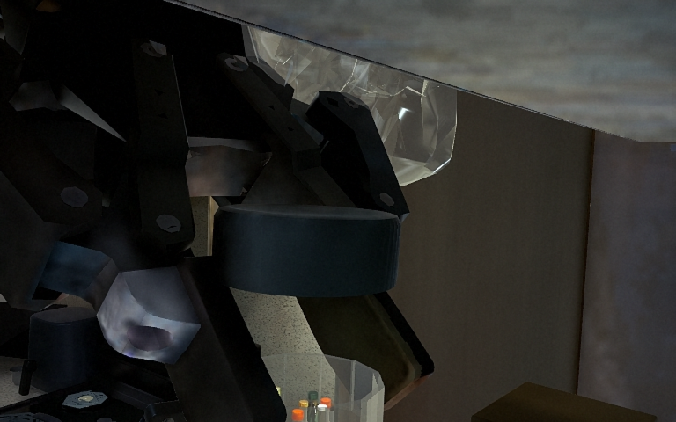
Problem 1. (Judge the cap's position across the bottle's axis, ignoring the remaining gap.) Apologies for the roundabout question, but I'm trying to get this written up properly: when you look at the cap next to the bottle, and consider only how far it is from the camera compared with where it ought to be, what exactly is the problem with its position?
It's too far from the camera
